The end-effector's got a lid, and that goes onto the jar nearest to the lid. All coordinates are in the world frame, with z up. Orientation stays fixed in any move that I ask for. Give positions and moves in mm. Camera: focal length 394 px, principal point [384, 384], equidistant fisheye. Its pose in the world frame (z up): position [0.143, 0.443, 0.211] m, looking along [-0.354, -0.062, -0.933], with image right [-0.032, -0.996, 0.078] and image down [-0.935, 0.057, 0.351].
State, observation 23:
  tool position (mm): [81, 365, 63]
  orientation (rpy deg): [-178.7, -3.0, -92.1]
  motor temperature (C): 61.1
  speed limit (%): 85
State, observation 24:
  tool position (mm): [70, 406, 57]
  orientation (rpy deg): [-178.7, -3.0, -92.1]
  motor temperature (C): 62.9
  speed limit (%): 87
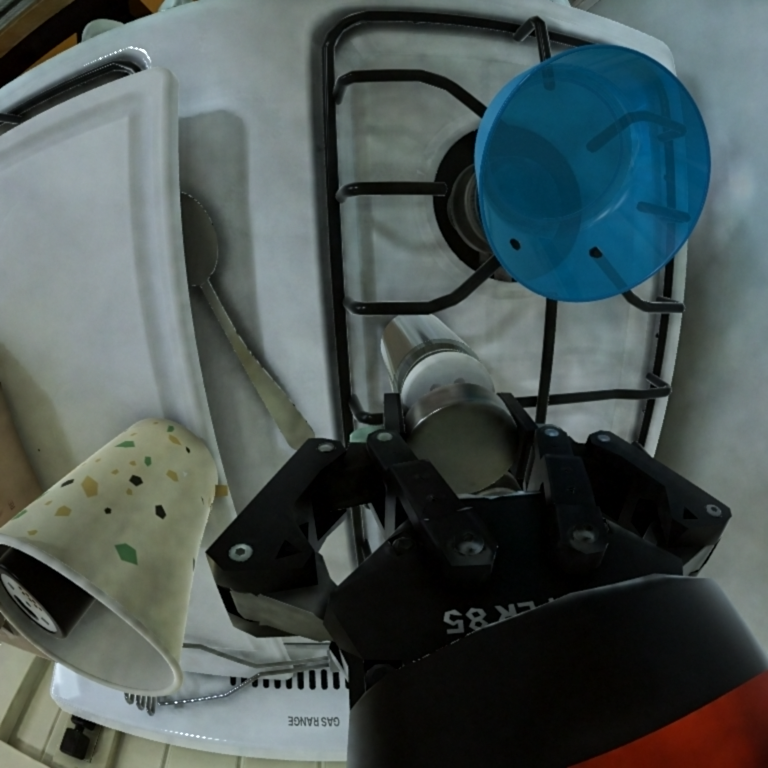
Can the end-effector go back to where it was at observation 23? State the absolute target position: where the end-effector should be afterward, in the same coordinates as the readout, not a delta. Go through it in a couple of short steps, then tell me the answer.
Now at [70, 406, 57]
Move by [11, -41, 6]
x: 70 + 11 = 81
y: 406 - 41 = 365
z: 57 + 6 = 63
So: [81, 365, 63]
